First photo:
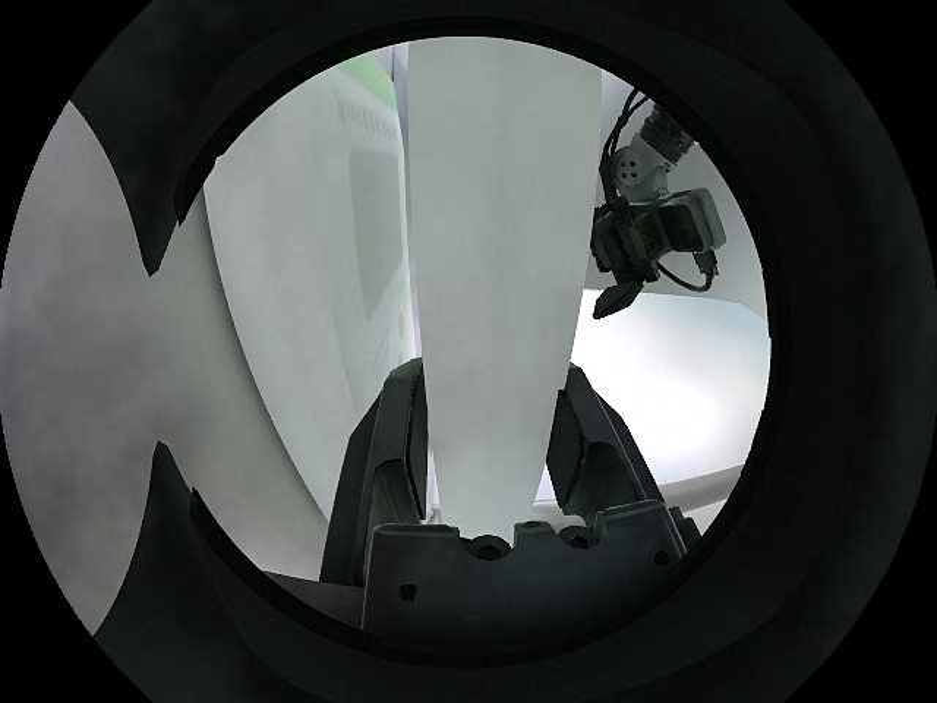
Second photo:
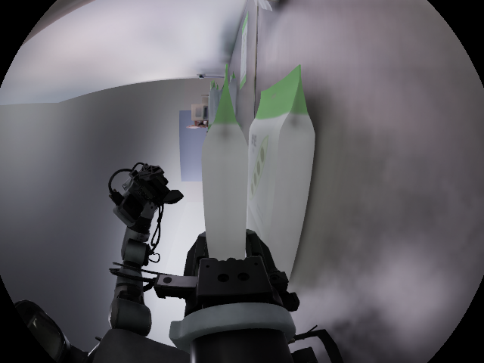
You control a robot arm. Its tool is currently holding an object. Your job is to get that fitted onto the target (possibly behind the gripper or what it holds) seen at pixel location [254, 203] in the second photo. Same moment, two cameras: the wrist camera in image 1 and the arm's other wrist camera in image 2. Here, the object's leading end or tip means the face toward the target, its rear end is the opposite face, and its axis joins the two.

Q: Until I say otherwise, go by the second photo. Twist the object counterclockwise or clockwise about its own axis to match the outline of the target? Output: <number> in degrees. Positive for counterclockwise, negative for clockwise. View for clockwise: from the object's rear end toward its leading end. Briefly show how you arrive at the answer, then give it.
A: Across its leading end, its midline runs from (237, 274) to (239, 139)
Matched to the target, that would run from (237, 273) to (239, 139)
So it's rolled about 1° counterclockwise
Answer: -1
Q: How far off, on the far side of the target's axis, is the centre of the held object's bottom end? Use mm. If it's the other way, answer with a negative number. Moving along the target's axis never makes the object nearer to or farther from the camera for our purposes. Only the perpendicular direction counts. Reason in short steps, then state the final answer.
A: The second photo: leading end at (237, 219), target at (254, 203)
The first photo: leading end at (436, 309), target at (392, 324)
Let g be the gap along the axis, d the offset away from the second photo's camera, and s the offset downward in the second photo
s ≈ 19.6 mm
In the second photo it looks 20.7 mm out along the axis: 0.98 g + 0.21 d - 0.01 s = 20.7
In the first photo it looks -6.4 mm across the axis (down is positive): -0.82 d - 0.58 s = -6.4
Solving: g = 22.6 mm, d = -6.1 mm
Answer: -6.1
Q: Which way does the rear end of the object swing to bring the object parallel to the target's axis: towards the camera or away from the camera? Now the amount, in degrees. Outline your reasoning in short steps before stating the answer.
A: If it were straight, the object would be seen about 84° from end-on
It's seen about 85° from end-on
Its rear end leans 85 - 84 = 1° away from the camera, so its leading end points towards the camera
Answer: 1° towards
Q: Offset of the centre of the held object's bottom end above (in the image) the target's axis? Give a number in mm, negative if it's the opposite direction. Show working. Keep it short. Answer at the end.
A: Leading end at (237, 219), target at (254, 203)
Gap along the axis ≈ 22.7 mm
Pushed straight on, it lands at (256, 219)
Its miss has a component of 15.9 px down in the image
Scale that way ≈ 0.81 px/mm
Offset = 15.9 / 0.81 = 19.6 mm
Answer: -19.6
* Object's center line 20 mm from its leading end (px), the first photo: (484, 308)
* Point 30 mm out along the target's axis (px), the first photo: (455, 324)
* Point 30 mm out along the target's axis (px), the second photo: (230, 203)
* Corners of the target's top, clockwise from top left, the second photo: (248, 127), (278, 129), (260, 292), (244, 233)
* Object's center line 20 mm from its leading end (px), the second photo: (221, 220)
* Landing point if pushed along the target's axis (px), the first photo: (383, 310)
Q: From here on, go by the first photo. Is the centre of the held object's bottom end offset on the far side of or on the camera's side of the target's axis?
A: Camera's side
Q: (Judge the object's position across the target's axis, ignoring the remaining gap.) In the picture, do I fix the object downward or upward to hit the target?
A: Fix it downward in the picture.
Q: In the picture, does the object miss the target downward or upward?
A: It misses upward in the picture.
